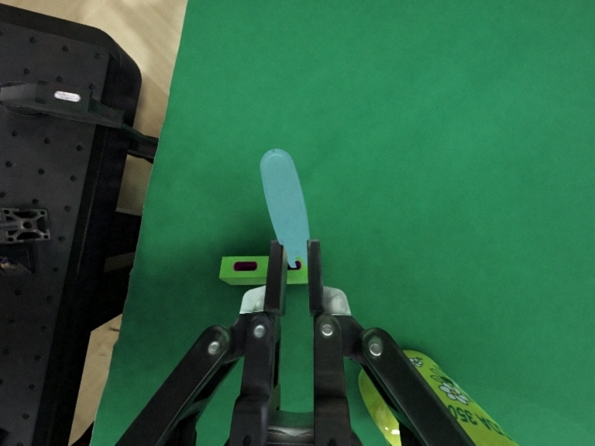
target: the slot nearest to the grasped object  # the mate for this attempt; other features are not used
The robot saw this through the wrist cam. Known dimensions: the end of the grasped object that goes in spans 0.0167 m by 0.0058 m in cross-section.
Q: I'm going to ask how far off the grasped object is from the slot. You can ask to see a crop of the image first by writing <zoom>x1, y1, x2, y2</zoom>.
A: <zoom>240, 200, 340, 300</zoom>
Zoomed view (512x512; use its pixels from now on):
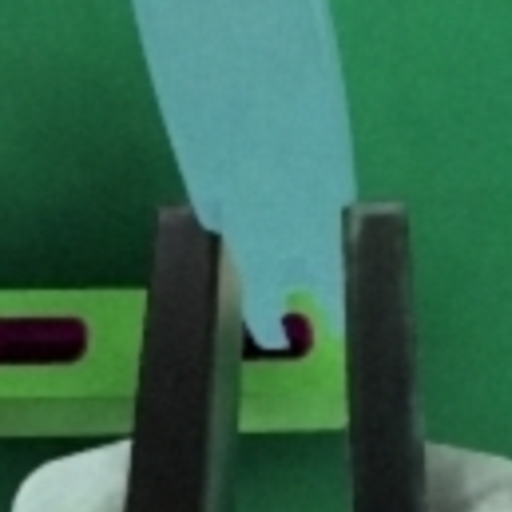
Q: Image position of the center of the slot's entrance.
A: (252, 336)
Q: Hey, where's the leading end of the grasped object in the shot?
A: (305, 323)
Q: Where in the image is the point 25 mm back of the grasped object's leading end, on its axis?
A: (294, 276)
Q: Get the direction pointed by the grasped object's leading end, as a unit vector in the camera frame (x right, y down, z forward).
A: [0.07, 0.44, 0.89]
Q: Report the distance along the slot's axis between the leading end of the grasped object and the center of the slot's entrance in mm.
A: Unclear when looking along the axis: about 7 to 24 mm. A look from the side would settle it.
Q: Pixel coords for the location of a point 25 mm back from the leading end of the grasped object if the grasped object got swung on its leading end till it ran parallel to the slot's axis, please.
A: (311, 273)
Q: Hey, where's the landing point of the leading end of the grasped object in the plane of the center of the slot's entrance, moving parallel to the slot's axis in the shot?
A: (303, 341)
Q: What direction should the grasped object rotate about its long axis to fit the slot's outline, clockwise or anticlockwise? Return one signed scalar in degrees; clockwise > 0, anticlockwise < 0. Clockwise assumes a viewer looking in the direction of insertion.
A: 11
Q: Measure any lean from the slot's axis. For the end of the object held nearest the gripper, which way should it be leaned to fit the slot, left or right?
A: right
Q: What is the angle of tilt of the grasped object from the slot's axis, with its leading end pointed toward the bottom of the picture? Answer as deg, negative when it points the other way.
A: -1
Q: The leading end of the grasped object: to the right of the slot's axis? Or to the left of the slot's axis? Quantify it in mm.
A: 8.4 mm right
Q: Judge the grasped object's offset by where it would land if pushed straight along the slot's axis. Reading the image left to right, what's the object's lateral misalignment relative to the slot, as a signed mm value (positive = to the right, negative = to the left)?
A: +8.4 mm
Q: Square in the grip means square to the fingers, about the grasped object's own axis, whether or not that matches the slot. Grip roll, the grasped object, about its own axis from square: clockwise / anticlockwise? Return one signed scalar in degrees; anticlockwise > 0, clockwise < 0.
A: 12
